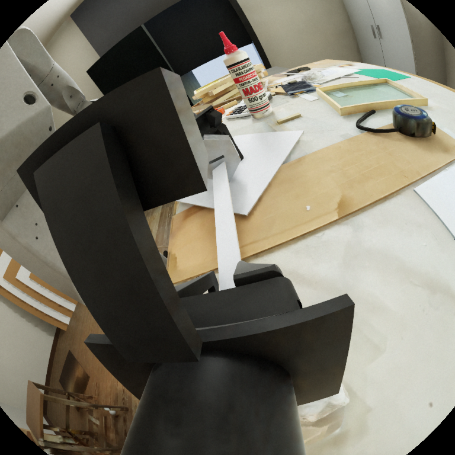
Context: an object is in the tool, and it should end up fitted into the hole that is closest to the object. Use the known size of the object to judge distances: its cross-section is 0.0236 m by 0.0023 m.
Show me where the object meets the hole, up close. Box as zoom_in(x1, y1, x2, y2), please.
zoom_in(170, 110, 270, 210)
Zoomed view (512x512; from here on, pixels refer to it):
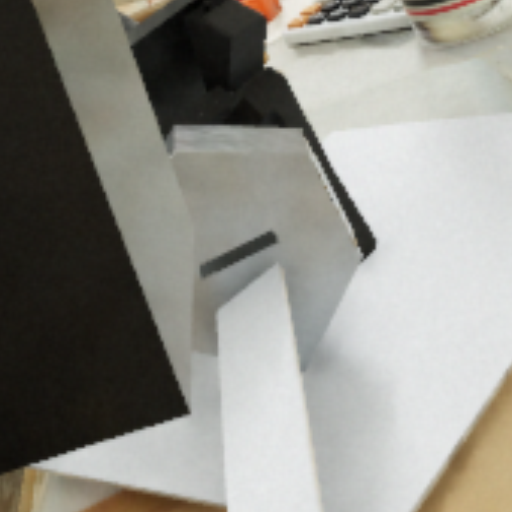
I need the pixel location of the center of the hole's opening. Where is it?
(236, 254)
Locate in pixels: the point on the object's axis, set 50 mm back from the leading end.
(259, 384)
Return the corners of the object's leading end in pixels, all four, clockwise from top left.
(216, 311), (277, 262), (282, 268), (221, 316)
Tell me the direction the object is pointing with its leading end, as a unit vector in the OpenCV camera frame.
[-0.09, -0.72, 0.69]
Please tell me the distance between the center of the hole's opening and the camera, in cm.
30.0 cm
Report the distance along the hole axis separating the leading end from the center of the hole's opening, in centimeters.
0.3 cm
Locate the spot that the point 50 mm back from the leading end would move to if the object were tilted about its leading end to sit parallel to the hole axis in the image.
(262, 381)
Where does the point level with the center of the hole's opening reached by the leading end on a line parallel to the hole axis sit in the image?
(248, 284)
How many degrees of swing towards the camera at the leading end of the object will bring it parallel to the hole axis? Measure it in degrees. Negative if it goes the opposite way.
-1
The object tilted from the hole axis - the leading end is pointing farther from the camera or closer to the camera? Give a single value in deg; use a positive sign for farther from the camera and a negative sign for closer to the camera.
-1
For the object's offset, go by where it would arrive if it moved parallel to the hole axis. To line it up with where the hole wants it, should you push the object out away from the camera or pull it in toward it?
Pull in
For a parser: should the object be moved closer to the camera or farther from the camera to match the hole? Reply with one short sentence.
It should be moved closer to the camera.
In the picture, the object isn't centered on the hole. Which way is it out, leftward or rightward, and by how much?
Rightward, 2 mm
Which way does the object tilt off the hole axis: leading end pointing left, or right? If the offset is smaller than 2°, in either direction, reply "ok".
ok
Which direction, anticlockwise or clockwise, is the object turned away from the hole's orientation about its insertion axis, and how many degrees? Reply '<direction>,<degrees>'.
anticlockwise,15
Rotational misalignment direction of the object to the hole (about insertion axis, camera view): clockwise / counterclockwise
counterclockwise
